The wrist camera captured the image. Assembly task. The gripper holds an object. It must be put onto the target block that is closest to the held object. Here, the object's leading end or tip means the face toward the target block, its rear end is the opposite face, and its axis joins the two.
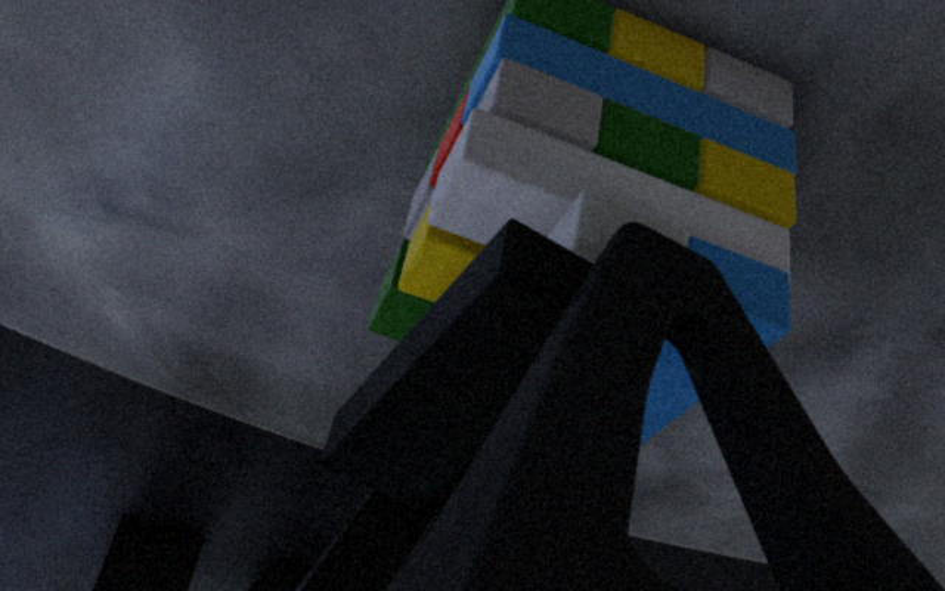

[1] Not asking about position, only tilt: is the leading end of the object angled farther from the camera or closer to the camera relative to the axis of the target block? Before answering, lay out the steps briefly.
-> Leading end at (462, 352)
10 mm back along its center line: (450, 408)
If it were straight, that would be at (449, 414)
The difference has a component of 5.6 px closer to the camera
At about 3.49 px/mm, that's 5.6 / 3.49 = 1.6 mm
Its rear end leans asin(1.6 / 10) = 9° that way, so its leading end points farther from the camera
Final answer: farther

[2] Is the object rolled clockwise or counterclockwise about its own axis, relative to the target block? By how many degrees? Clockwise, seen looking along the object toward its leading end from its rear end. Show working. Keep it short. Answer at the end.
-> Across its leading end, its midline runs from (411, 326) to (511, 376)
Matched to the target block, that would run from (407, 331) to (515, 371)
So it's rolled about 10° clockwise
Final answer: 10° clockwise

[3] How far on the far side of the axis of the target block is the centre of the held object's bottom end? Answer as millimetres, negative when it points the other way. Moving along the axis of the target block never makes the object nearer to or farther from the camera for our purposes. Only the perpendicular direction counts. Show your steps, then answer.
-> Leading end at (462, 352), target block at (456, 280)
Gap along the axis ≈ 17.7 mm
Pushed straight on, it lands at (482, 252)
Its miss has a component of 33.0 px closer to the camera
Scale that way ≈ 3.83 px/mm
Offset = 33.0 / 3.83 = 8.6 mm
Final answer: -8.6
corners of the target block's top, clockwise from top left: (424, 234), (523, 269), (484, 322), (394, 290)
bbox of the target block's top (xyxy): [394, 234, 523, 322]
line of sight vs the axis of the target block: 55°
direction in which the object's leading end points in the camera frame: [0.15, -0.71, 0.69]
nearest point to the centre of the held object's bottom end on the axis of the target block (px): (435, 377)
